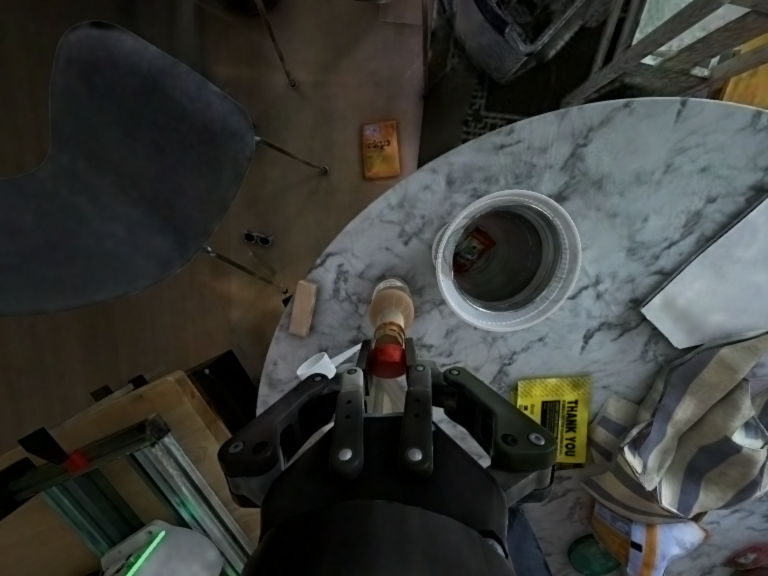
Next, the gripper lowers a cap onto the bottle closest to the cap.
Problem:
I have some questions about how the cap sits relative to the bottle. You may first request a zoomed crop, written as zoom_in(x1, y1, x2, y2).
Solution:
zoom_in(340, 310, 440, 410)
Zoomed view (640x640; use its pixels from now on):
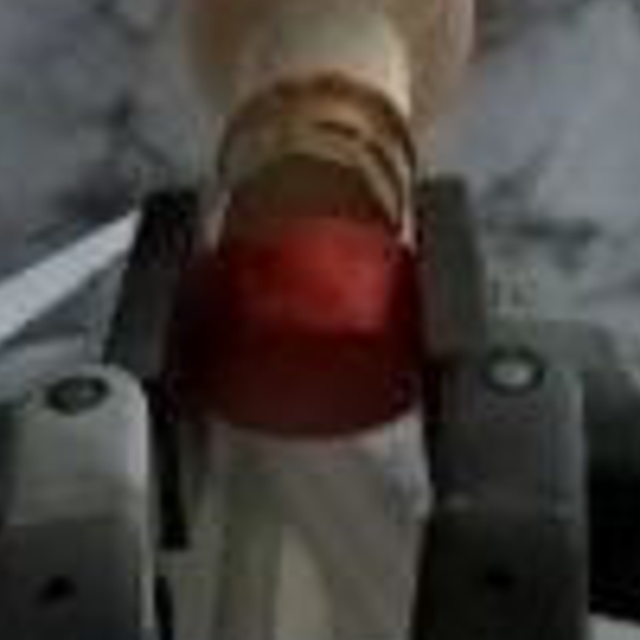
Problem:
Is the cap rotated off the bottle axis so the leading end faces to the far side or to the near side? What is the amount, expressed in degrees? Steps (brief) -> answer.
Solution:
Leading end at (307, 280)
10 mm back along its center line: (305, 363)
If it were straight, that would be at (304, 325)
The difference has a component of 45.1 px to the far side
At about 8.73 px/mm, that's 45.1 / 8.73 = 5.2 mm
Its rear end leans asin(5.2 / 10) = 31° that way, so its leading end points to the near side
Answer: 31° to the near side
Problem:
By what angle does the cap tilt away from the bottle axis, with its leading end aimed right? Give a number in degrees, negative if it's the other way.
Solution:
-2
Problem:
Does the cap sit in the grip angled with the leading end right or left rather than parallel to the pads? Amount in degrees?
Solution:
2° right
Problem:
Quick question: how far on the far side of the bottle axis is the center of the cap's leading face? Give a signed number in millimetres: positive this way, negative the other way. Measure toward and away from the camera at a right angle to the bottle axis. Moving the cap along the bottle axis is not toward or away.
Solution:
-1.1
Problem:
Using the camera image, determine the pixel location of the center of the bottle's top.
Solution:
(305, 235)
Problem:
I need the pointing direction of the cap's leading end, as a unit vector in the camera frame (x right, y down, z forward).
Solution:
[0.03, -0.69, 0.72]
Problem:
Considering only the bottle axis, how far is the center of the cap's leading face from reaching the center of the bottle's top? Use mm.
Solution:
13.1 mm
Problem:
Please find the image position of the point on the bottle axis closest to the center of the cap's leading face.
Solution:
(301, 288)
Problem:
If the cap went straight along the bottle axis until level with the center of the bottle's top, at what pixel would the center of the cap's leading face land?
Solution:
(310, 227)
